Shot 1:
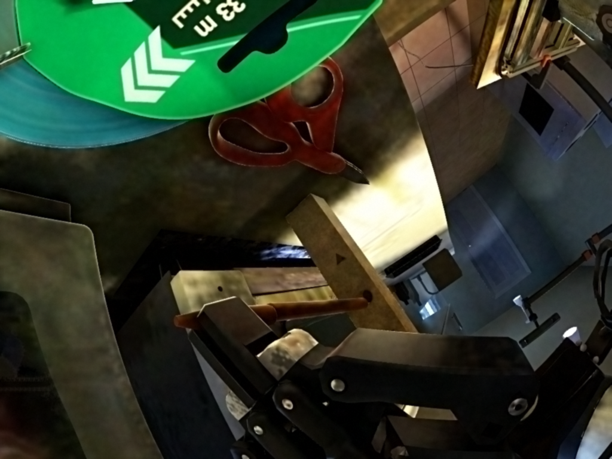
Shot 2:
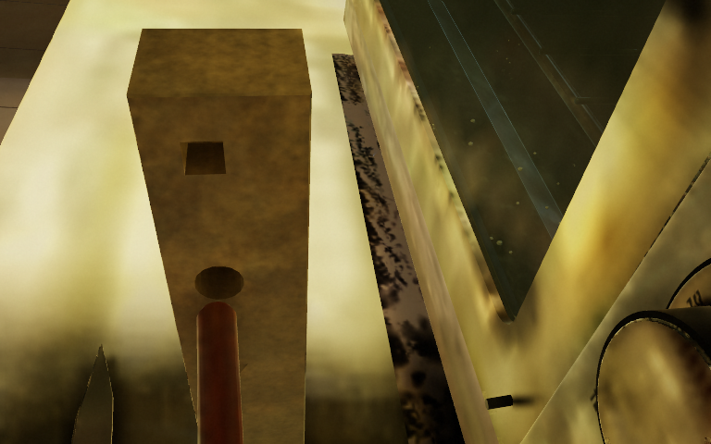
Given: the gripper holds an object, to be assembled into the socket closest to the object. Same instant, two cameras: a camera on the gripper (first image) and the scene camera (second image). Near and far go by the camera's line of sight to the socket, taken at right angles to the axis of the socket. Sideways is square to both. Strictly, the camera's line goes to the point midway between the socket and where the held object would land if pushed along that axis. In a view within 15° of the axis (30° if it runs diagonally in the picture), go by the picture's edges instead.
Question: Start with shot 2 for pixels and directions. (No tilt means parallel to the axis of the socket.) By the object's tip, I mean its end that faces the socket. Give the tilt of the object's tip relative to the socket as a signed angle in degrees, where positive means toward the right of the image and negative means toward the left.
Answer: -3°
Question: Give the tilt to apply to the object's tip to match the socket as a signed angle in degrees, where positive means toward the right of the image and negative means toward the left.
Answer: +3°
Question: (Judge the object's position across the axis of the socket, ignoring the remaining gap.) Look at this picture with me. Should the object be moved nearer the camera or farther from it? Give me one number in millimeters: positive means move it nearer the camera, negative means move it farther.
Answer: -4.7 mm
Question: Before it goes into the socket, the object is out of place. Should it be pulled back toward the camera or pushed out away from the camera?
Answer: Pushed out
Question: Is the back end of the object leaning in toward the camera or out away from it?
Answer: away
